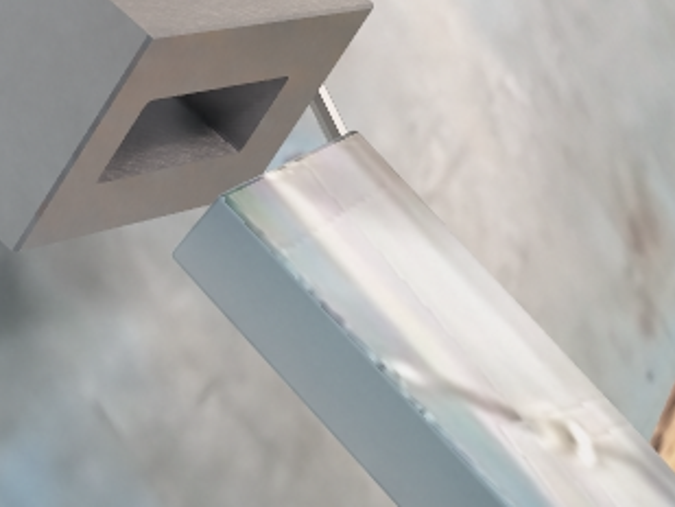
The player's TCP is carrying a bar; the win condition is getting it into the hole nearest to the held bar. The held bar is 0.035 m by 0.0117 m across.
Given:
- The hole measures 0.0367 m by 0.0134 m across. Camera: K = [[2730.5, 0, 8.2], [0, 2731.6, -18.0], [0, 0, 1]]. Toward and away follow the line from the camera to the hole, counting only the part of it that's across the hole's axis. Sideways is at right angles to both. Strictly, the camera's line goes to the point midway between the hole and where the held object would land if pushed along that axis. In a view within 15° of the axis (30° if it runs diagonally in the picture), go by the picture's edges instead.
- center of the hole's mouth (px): (196, 128)
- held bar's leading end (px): (262, 185)
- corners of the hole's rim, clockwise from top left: (148, 100), (290, 75), (239, 152), (94, 184)
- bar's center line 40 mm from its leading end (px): (485, 430)
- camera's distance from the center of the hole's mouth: 35.3 cm
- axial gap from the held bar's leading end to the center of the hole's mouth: 14.8 mm
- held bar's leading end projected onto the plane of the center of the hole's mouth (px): (178, 110)
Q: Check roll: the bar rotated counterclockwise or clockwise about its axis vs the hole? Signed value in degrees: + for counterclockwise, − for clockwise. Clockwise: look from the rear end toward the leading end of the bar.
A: 5.6
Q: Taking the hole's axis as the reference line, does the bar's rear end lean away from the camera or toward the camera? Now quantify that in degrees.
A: away, 5.9°
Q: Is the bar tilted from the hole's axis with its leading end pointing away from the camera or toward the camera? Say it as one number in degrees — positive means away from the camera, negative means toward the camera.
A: -5.9
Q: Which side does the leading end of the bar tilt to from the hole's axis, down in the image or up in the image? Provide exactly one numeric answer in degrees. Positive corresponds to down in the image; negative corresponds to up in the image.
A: -5.8
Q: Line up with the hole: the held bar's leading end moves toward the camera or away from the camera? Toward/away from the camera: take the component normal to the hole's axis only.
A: away
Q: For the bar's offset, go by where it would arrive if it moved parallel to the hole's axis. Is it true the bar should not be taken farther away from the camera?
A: No
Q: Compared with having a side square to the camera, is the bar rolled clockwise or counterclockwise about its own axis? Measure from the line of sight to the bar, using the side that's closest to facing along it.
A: counterclockwise
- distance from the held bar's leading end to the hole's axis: 9.2 mm
